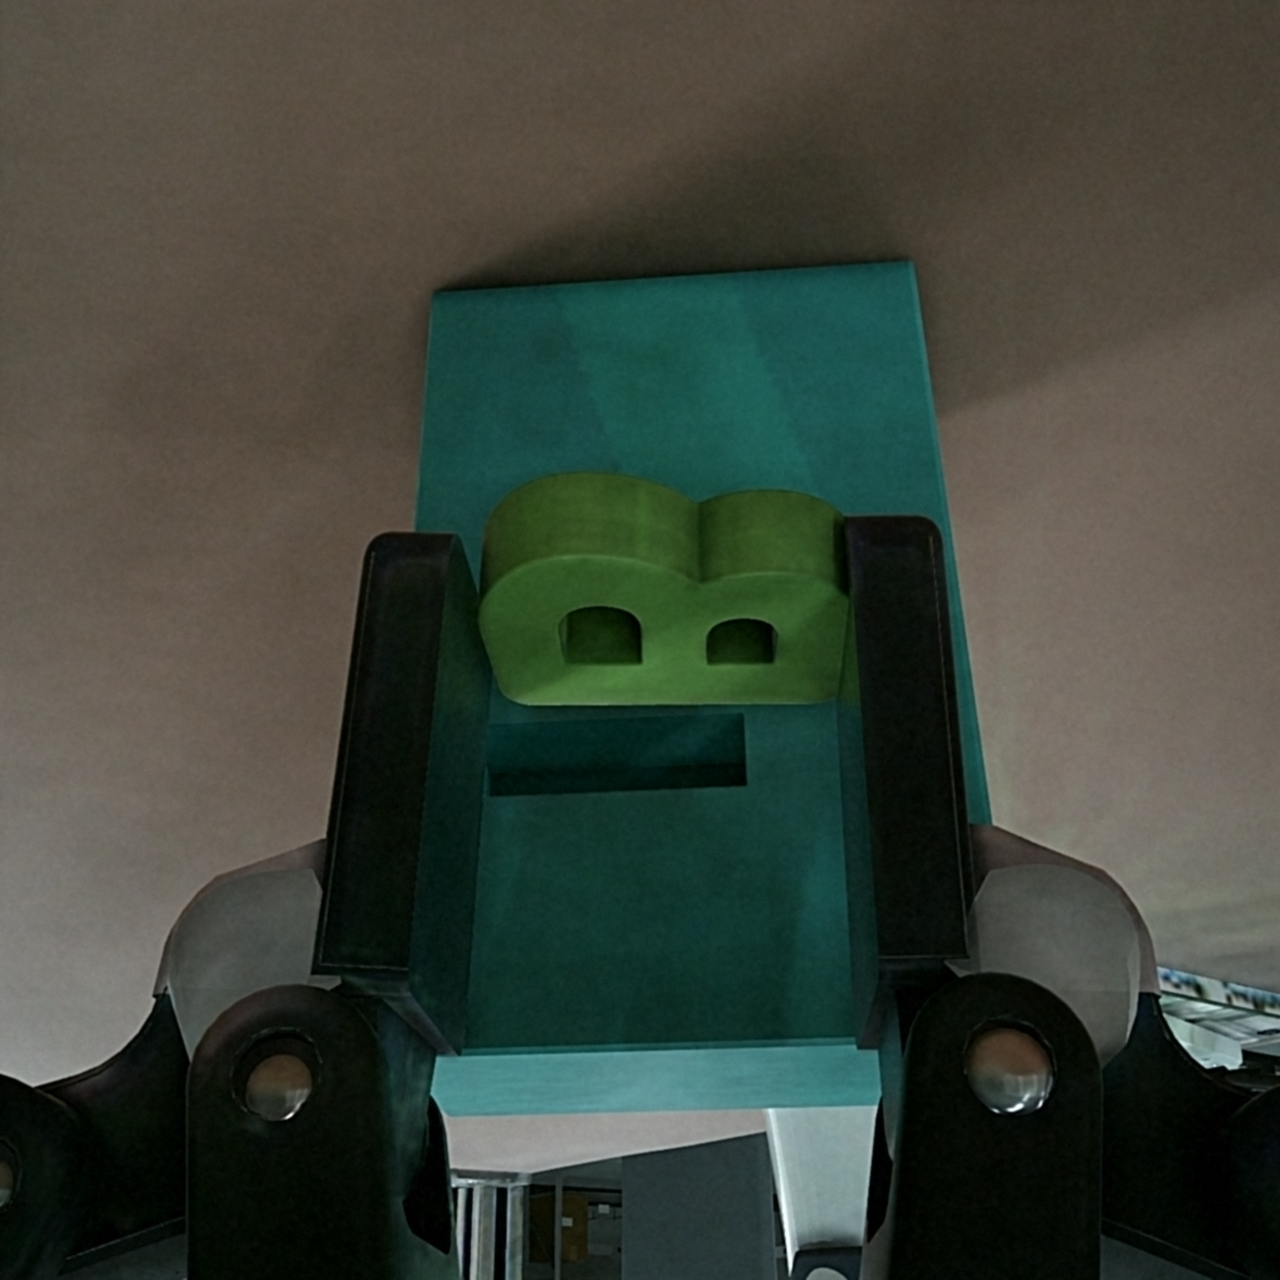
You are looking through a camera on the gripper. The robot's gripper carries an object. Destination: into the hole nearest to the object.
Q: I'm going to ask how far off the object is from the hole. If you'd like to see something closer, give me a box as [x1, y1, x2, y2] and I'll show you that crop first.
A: [260, 410, 1040, 1190]
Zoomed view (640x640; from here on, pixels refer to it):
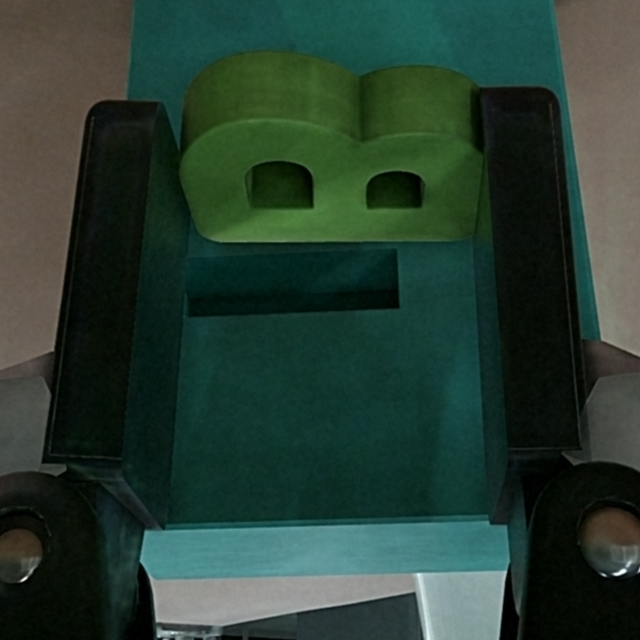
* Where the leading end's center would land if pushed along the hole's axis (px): (351, 310)
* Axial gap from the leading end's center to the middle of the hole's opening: 31 mm
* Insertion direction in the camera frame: [0.08, 0.46, 0.88]
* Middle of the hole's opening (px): (283, 282)
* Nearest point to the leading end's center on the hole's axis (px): (255, 179)
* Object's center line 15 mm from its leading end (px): (337, 139)

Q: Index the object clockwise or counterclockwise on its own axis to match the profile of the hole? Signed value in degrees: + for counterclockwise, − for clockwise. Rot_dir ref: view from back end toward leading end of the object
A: 1

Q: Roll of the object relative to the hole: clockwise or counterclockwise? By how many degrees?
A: Clockwise, 1 degree

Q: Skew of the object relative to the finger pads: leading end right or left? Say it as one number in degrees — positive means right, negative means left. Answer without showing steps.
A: -2
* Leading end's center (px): (337, 210)

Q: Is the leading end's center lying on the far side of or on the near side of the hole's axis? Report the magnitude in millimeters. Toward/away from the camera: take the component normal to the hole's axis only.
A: Near side, 6 mm

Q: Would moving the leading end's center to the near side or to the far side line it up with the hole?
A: Far side
